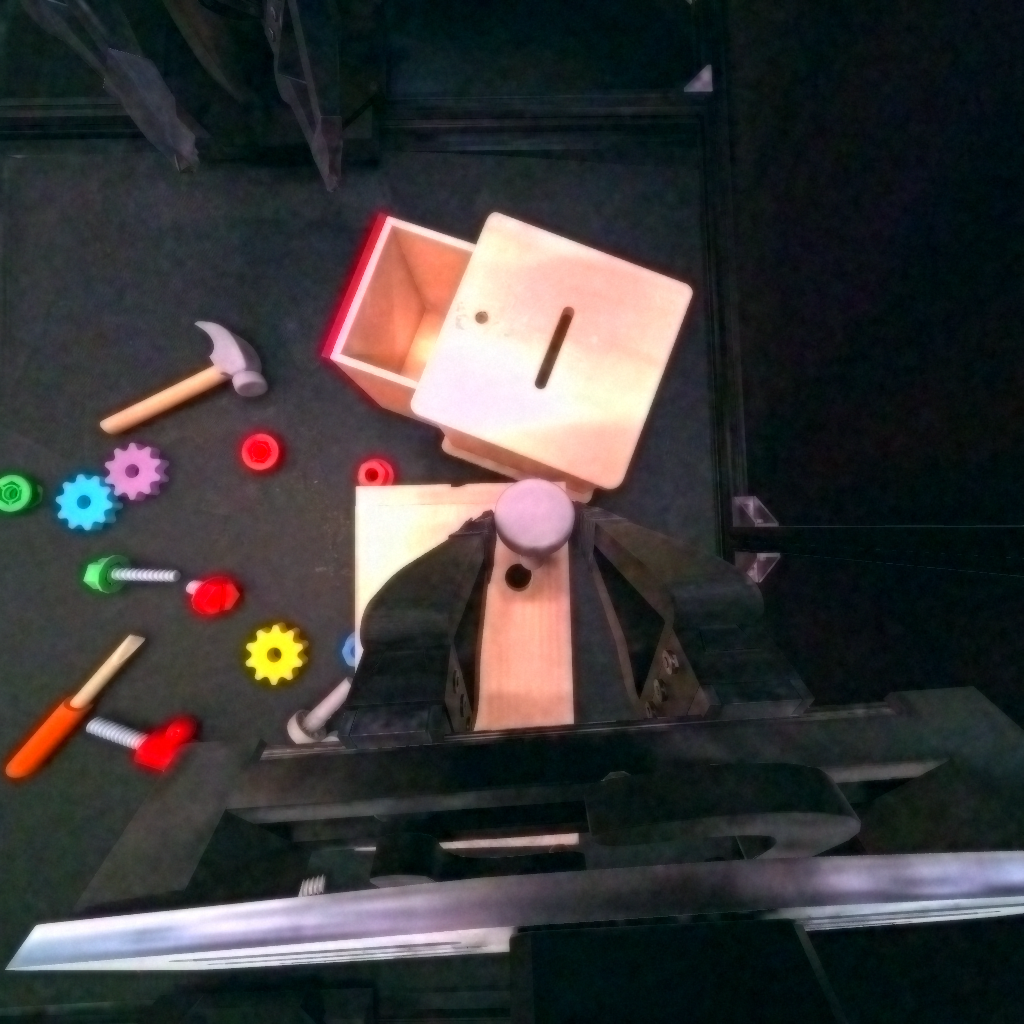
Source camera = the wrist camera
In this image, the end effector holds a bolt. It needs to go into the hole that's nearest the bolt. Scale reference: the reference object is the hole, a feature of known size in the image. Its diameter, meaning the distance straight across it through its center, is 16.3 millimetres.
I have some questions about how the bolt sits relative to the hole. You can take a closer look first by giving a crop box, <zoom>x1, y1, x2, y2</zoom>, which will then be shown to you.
<zoom>480, 500, 620, 640</zoom>
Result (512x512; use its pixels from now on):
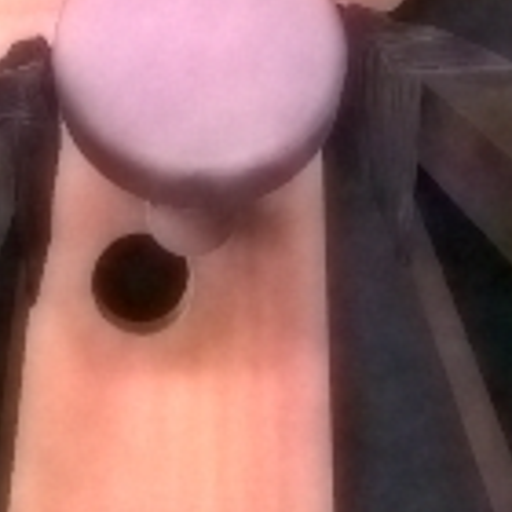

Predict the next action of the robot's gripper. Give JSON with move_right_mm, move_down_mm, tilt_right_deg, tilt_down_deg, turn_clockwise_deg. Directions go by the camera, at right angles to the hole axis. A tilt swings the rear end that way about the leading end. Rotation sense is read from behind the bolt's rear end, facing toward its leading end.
{"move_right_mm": -7.2, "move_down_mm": 11.9, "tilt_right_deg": 2, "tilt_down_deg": 26, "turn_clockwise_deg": 0}
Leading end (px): [191, 214]
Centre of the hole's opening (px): [142, 283]
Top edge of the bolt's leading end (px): [190, 173]
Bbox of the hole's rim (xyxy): [91, 232, 193, 334]
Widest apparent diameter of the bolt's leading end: 90 px
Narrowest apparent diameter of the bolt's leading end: 85 px
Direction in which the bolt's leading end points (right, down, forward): [0.04, 0.48, 0.88]
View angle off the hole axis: 8.2 degrees

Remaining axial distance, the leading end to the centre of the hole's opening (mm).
Can't tell exactly when looking along the axis: roughly 1 to 22 mm. A side view would settle it.
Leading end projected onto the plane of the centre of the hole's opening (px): [186, 208]
